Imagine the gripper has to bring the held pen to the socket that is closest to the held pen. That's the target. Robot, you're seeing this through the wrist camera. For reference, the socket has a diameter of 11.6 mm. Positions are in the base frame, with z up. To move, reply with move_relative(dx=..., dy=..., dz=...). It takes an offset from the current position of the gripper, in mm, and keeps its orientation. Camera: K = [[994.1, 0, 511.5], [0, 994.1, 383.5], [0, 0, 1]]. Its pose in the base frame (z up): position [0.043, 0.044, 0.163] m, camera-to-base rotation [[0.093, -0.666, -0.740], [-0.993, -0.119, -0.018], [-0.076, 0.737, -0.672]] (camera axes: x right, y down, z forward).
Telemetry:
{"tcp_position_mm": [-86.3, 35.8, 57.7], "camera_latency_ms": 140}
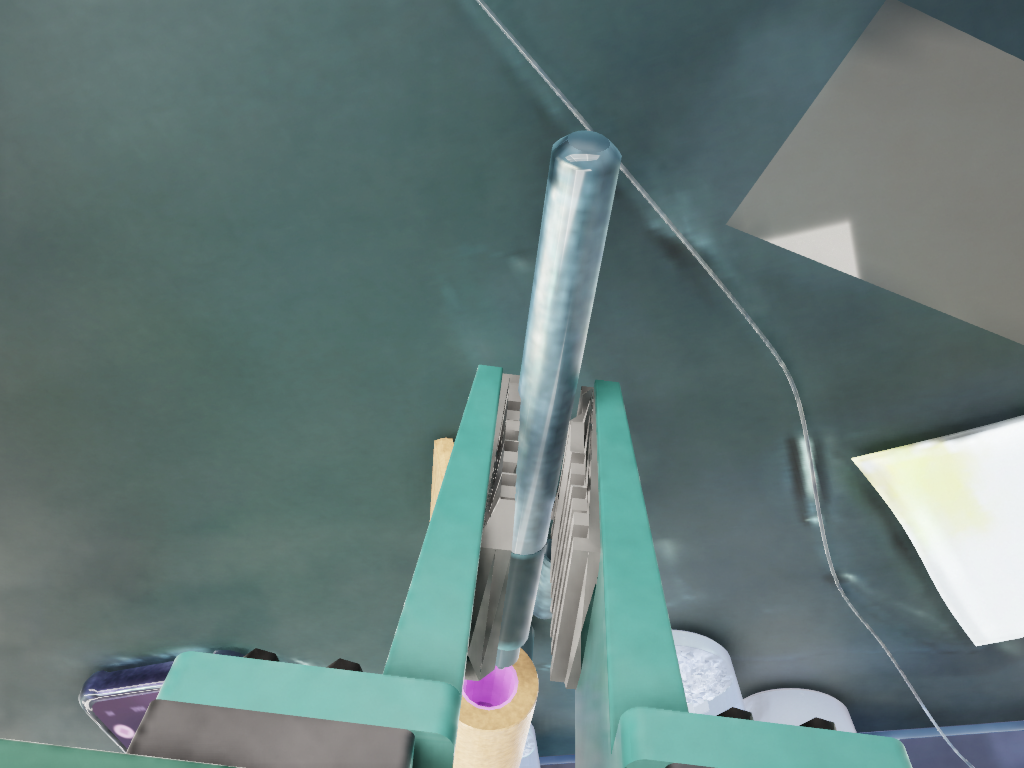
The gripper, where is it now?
[-86.3, 35.8, 57.7]
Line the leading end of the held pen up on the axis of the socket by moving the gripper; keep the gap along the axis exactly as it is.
move_relative(dx=0.0, dy=2.1, dz=0.5)
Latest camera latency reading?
140 ms
